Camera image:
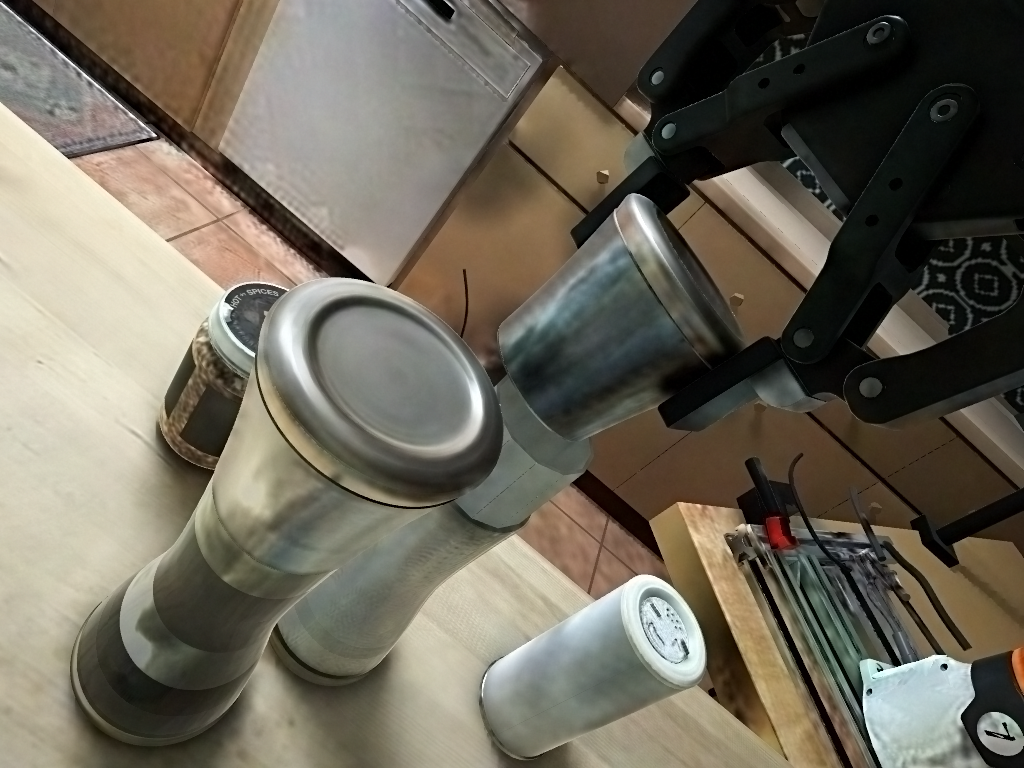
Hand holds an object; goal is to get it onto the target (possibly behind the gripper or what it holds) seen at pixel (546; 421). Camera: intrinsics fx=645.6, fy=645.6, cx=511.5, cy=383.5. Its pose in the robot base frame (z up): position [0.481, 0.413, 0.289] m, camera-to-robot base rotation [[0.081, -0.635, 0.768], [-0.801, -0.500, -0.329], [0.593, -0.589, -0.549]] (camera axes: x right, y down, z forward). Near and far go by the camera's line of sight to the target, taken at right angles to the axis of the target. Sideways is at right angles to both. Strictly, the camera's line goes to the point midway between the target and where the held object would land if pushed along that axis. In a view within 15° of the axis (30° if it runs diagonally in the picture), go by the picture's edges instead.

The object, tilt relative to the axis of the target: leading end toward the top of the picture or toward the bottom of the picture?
up
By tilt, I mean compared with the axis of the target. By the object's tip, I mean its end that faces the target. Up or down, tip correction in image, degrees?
Down 9°
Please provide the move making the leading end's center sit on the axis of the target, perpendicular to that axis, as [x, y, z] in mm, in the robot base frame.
[-8.1, -8.2, 0.0]
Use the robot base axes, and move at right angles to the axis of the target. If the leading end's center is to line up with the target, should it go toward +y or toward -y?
-y
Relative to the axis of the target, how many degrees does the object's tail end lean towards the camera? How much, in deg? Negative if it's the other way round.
-9
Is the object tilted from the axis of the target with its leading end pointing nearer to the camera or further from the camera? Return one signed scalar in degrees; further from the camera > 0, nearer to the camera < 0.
-9
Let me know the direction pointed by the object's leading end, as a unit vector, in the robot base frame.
[-0.07, 0.22, -0.97]
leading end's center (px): (543, 380)
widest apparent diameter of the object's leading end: 142 px
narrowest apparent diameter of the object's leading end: 53 px
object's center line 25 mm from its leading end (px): (603, 340)
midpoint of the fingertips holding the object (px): (617, 338)
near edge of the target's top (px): (519, 447)
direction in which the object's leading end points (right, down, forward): [-0.76, 0.51, 0.41]
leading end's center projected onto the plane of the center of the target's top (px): (528, 393)
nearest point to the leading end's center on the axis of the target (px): (561, 407)
